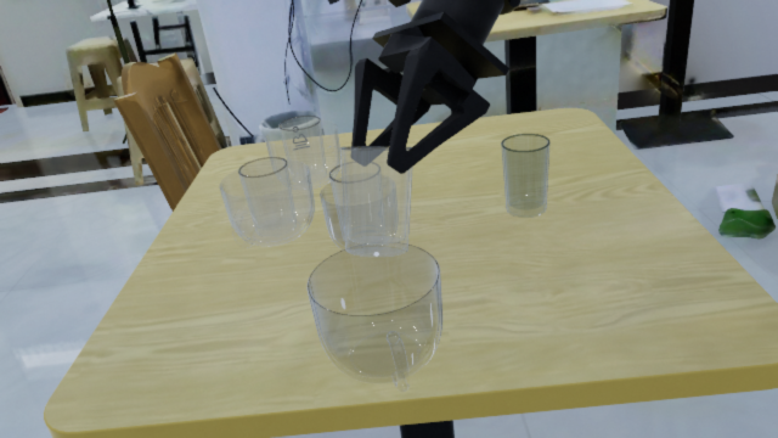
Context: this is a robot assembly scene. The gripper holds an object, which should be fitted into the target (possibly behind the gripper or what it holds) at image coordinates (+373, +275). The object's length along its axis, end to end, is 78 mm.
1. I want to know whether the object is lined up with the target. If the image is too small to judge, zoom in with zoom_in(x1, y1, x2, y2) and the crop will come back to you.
zoom_in(230, 70, 540, 380)
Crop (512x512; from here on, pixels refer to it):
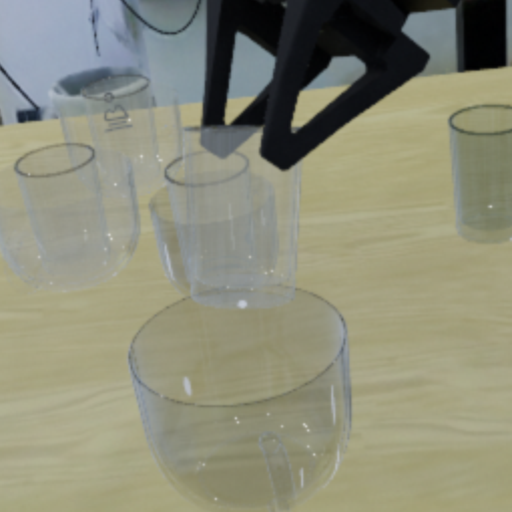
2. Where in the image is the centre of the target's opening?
(237, 339)
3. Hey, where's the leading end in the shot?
(243, 299)
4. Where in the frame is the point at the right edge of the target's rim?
(342, 323)
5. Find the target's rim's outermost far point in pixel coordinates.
(230, 287)
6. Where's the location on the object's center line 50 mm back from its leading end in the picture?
(243, 189)
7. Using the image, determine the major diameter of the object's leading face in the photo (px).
102 px
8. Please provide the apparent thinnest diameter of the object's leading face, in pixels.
19 px
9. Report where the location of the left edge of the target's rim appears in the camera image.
(131, 355)
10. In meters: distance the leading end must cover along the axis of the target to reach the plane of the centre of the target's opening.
0.019 m
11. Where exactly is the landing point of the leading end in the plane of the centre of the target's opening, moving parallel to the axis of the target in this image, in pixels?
(248, 334)
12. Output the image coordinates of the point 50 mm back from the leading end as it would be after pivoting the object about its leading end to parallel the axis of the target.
(228, 200)
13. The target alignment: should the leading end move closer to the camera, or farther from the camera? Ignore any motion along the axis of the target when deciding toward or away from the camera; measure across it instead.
Closer
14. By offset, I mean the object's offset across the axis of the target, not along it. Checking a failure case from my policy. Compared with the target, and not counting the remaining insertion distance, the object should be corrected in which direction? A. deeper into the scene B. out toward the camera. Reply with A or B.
B
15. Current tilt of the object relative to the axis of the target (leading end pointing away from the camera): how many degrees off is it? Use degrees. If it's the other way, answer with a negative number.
-19.6
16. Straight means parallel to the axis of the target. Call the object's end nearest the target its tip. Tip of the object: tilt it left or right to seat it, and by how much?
Right by 8.3°
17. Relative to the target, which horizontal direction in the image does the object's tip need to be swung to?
Right
